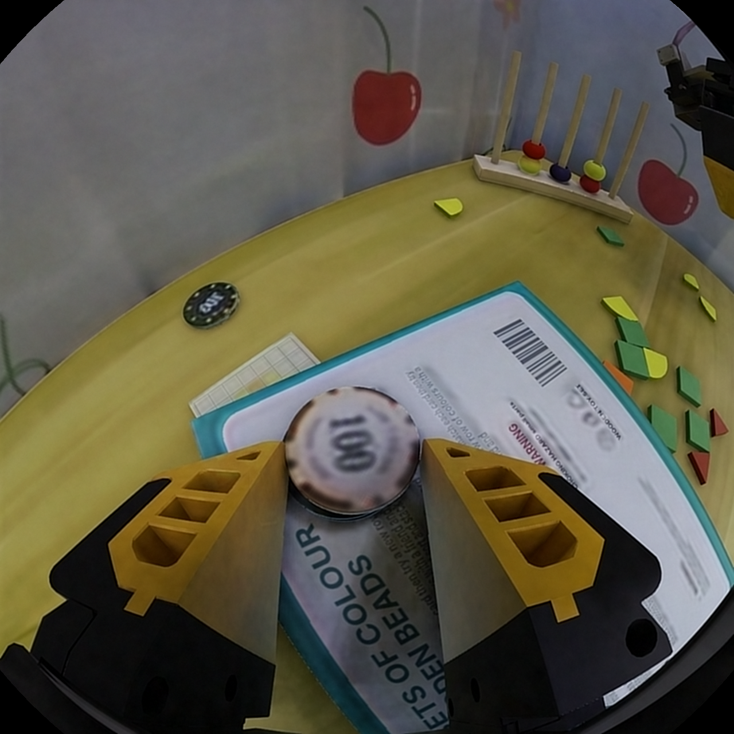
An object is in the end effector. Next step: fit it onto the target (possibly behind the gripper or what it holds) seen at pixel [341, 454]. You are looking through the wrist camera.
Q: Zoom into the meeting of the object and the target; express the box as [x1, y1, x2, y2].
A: [220, 330, 510, 620]
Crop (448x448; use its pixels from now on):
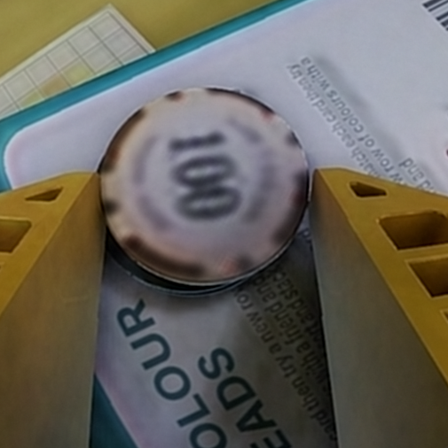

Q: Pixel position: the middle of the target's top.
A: [187, 193]

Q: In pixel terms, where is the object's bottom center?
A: [204, 183]

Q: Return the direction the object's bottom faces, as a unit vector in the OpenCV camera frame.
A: [0.01, 0.56, 0.83]

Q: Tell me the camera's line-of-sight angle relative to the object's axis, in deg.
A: 20°

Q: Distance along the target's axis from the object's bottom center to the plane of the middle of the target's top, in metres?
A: 0.005 m

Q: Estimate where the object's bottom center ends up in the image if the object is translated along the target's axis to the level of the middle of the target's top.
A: [204, 191]

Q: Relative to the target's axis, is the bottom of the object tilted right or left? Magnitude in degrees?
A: Right, 1°

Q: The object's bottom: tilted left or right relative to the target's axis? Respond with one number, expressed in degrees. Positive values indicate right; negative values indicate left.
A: 1

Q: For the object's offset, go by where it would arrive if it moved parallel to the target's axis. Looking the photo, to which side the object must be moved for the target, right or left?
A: Left

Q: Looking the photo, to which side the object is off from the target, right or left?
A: Right

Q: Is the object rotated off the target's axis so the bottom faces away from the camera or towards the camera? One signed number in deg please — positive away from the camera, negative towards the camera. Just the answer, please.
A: -1
